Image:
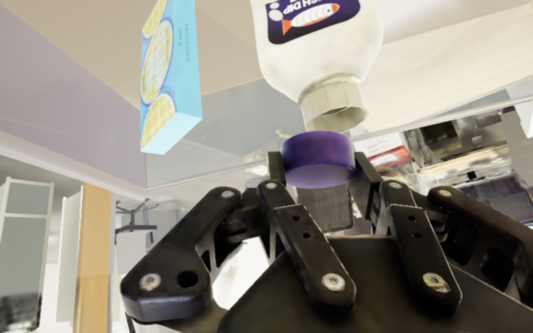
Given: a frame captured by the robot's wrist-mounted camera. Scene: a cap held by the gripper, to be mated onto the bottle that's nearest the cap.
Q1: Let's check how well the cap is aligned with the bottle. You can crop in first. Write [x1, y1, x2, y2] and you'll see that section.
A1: [220, 20, 440, 240]
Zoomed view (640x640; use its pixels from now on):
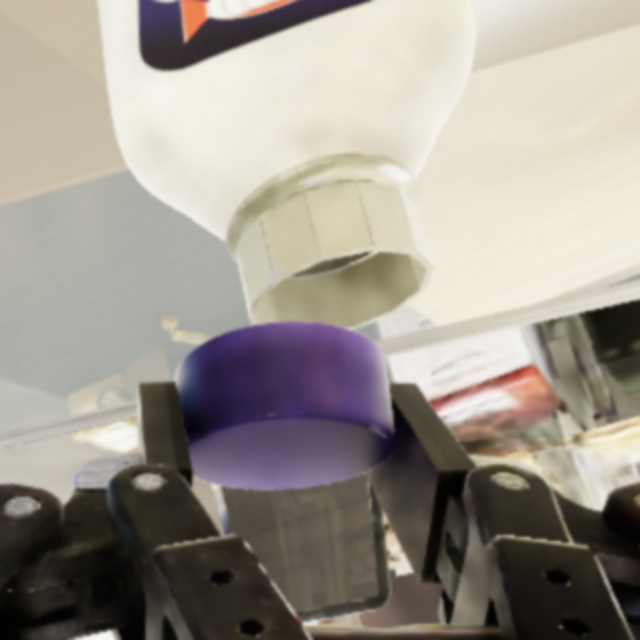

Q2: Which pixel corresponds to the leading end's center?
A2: [276, 372]

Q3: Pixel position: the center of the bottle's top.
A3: [340, 297]

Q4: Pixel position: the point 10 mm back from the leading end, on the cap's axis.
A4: [280, 420]

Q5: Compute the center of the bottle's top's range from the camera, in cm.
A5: 17.6 cm

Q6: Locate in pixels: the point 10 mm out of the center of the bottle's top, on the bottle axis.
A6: [351, 343]

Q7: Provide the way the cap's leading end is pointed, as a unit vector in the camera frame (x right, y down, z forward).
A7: [-0.01, -0.93, 0.37]

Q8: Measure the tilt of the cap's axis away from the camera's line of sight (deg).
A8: 65.2

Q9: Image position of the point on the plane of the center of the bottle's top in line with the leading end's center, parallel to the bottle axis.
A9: [263, 312]

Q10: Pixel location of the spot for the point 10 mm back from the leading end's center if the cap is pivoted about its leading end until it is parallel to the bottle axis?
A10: [287, 420]

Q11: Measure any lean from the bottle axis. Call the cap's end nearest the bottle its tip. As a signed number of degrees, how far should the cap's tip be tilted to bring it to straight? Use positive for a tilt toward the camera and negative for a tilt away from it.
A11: +4.2°

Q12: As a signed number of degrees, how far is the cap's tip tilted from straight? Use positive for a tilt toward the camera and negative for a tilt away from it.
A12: -4.2°

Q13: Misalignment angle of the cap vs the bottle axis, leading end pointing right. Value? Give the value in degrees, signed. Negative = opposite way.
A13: 7.1
